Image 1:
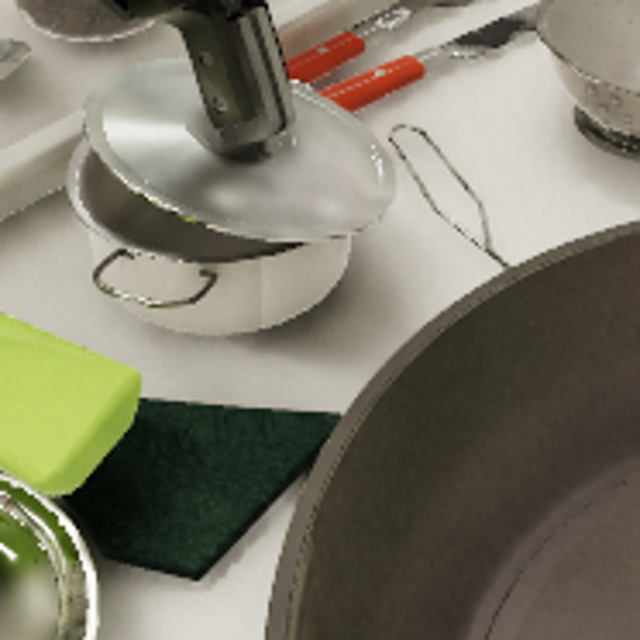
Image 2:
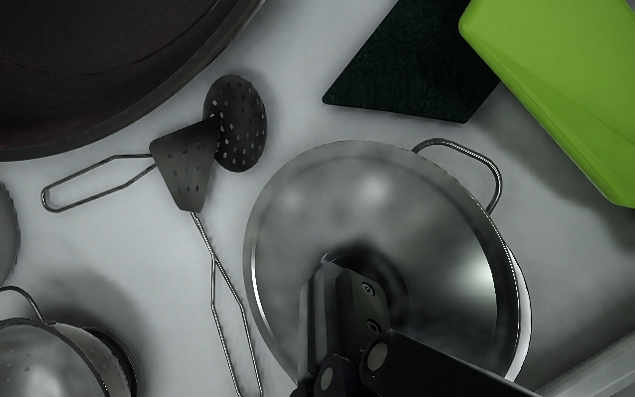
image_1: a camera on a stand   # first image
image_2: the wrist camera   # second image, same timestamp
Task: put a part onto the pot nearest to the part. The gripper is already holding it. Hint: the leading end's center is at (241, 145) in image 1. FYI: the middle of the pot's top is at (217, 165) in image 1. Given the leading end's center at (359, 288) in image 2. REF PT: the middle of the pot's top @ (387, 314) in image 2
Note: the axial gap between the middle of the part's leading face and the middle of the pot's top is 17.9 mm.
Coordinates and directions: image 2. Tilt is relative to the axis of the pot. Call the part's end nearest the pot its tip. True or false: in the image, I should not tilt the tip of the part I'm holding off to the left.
False
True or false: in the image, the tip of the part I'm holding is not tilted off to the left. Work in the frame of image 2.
True
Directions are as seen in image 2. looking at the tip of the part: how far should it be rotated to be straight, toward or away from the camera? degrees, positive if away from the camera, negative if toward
+8°
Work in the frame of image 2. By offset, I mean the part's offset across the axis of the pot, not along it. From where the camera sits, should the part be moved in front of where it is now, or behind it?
behind
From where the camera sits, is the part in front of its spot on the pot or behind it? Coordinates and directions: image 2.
in front
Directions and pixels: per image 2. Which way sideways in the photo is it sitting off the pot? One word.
left
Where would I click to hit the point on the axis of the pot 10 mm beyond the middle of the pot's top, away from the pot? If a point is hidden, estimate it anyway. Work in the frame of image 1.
(215, 140)
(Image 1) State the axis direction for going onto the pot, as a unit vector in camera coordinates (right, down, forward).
[0.04, 0.82, 0.58]
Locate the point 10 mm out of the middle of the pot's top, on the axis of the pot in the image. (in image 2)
(385, 325)
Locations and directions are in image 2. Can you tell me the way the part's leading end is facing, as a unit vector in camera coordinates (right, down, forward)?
[0.52, -0.16, 0.84]
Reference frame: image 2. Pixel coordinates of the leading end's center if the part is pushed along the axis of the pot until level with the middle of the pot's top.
(367, 273)
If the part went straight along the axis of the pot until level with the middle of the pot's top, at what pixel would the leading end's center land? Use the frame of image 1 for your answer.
(243, 192)
